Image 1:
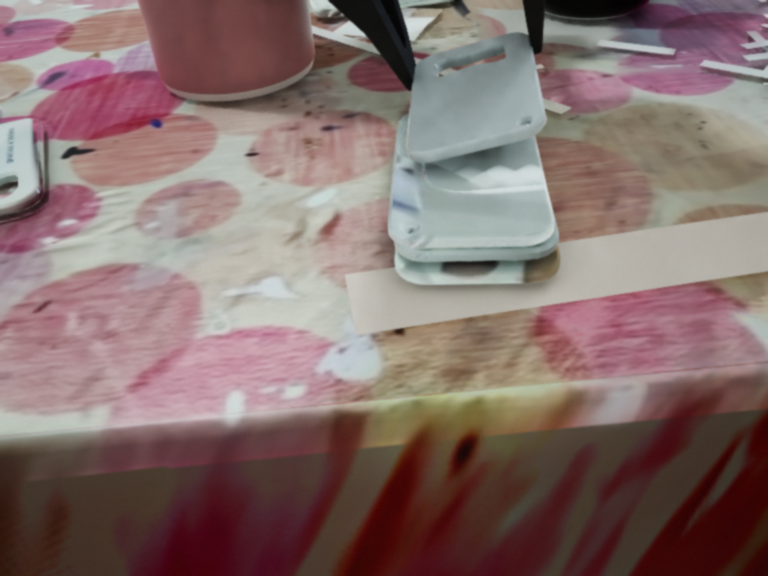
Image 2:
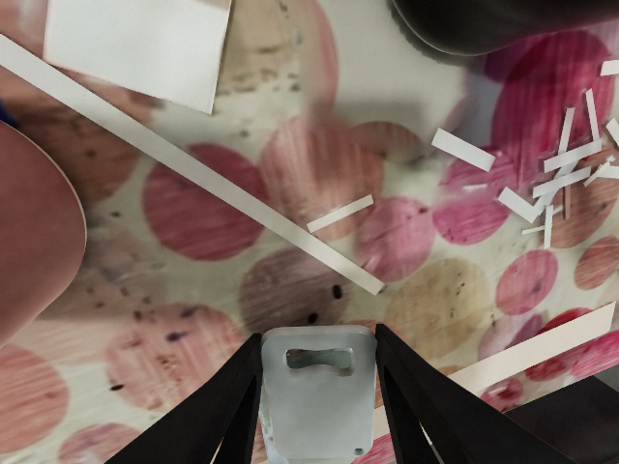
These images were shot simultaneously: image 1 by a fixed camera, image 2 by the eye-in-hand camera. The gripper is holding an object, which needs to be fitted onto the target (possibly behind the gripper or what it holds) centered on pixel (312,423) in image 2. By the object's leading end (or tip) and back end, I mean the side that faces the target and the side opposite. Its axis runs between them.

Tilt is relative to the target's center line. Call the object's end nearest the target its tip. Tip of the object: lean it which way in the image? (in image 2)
Left
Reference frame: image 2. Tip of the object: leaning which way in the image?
Right
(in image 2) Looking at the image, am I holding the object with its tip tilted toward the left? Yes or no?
No
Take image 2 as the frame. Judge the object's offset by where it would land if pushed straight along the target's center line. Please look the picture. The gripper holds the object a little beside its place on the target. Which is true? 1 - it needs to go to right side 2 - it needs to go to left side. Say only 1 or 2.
2
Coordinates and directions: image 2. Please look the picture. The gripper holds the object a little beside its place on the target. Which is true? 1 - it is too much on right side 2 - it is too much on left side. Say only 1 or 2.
1
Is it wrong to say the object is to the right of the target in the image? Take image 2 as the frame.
No
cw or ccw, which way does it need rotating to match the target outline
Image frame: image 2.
ccw
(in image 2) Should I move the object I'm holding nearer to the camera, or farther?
I should move it farther.
